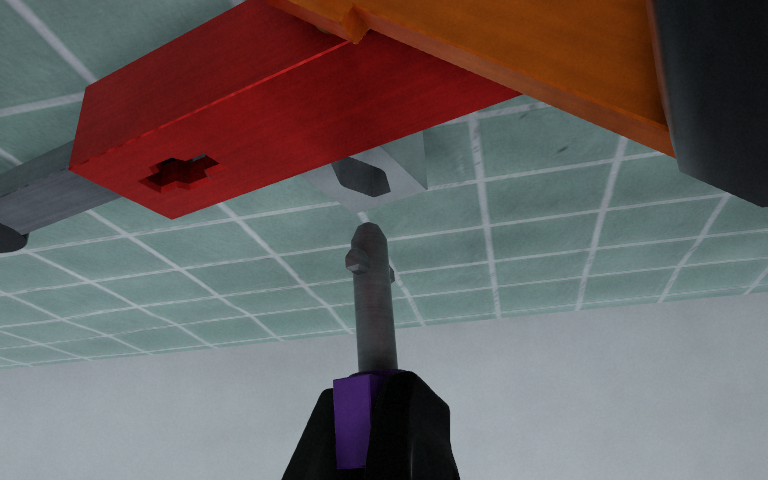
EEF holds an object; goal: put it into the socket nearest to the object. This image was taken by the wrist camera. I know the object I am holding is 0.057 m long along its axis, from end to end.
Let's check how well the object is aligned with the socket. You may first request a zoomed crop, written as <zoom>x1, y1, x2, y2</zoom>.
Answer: <zoom>220, 70, 560, 410</zoom>
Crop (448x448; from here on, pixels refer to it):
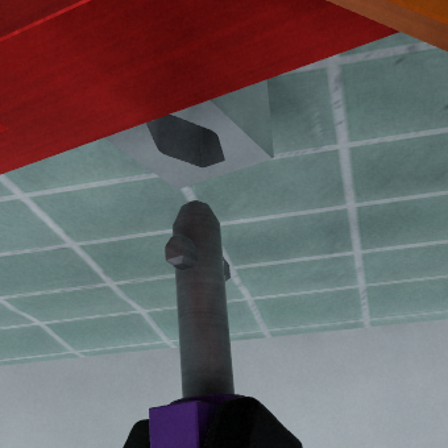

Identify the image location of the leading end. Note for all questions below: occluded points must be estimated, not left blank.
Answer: (194, 202)

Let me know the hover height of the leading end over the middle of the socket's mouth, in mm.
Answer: 12.0 mm

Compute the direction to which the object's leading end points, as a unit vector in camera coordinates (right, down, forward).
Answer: [-0.08, -0.92, 0.38]

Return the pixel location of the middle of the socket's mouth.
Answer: (187, 142)

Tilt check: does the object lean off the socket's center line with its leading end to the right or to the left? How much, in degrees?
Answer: Left, 2 deg

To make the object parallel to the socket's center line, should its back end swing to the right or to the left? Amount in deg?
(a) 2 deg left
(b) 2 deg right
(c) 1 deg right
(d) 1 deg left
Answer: a

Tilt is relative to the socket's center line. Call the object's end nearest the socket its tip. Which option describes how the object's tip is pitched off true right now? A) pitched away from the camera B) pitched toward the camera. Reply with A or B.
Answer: B

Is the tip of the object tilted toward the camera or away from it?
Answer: toward

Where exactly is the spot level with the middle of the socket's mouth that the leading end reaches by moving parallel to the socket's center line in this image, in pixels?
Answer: (192, 147)

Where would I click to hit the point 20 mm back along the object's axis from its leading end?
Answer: (201, 303)

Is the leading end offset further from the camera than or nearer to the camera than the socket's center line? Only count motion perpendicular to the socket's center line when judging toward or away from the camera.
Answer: Further

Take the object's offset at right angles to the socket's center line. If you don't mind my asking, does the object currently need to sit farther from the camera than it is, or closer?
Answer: closer
